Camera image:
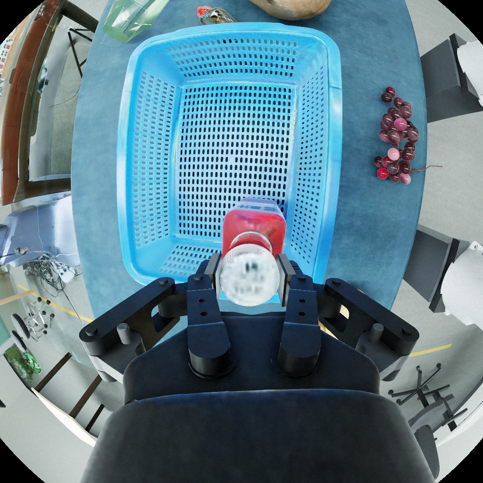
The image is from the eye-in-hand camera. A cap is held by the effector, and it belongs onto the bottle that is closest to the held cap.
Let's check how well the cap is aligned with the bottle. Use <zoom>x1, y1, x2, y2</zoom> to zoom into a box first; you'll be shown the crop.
<zoom>200, 200, 310, 310</zoom>
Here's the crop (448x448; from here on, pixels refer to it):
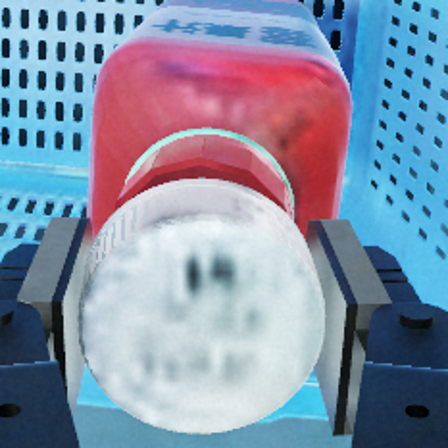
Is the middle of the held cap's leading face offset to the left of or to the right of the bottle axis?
right
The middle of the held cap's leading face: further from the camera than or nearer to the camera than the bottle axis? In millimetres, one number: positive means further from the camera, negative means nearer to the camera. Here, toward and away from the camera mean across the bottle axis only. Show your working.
Leading end at [199, 288], bottle at [200, 249]
Gap along the axis ≈ 7.7 mm
Pushed straight on, it lands at [202, 271]
Its miss has a component of 20.7 px further from the camera
Scale that way ≈ 5.1 px/mm
Offset = 20.7 / 5.1 = 4.1 mm
Answer: 4.1
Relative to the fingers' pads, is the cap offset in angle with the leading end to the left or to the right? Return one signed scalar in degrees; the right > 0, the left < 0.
-1
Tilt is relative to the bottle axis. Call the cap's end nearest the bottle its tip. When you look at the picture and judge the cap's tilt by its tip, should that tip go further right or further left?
The tip should go further right.
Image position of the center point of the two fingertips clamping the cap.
[199, 281]
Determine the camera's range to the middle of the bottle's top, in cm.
15.7 cm
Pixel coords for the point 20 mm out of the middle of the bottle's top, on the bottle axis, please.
[190, 297]
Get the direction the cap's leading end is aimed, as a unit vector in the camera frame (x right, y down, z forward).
[0.01, -0.29, 0.96]
